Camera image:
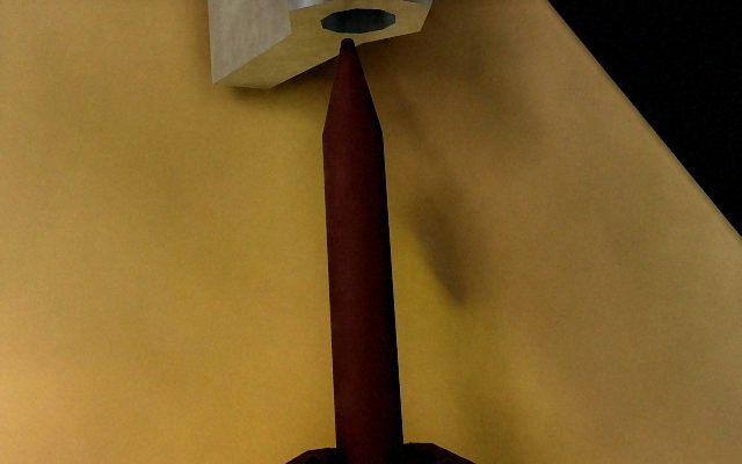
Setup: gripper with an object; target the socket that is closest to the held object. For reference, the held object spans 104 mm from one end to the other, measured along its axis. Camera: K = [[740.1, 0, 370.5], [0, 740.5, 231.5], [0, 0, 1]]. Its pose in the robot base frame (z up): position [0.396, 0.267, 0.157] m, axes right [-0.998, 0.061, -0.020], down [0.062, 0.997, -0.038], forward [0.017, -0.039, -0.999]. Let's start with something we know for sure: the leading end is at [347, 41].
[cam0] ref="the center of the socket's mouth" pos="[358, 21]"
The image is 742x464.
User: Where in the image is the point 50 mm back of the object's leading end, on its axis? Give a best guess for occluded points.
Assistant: [364, 346]

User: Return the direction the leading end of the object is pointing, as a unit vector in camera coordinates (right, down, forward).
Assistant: [-0.06, -0.97, 0.25]

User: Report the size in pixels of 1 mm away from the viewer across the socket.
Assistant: 2.0

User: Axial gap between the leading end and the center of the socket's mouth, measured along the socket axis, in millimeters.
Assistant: 1.7 mm

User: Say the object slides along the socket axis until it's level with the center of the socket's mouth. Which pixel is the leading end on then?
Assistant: [346, 31]

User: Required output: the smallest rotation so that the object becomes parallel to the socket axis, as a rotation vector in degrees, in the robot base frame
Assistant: [-12, 0, 0]

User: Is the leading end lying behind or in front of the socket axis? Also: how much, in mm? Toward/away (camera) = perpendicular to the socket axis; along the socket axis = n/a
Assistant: behind, 4.5 mm

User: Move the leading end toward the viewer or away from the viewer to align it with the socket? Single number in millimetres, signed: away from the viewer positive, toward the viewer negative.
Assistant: -4.5

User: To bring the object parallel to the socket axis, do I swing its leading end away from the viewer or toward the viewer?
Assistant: toward

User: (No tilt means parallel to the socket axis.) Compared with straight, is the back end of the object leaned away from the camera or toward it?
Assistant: Toward the camera

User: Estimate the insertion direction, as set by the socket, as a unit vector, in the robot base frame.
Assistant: [0.00, -1.00, 0.00]

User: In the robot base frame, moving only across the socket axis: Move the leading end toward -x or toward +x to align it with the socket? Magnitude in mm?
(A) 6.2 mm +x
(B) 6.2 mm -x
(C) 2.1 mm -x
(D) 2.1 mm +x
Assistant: C
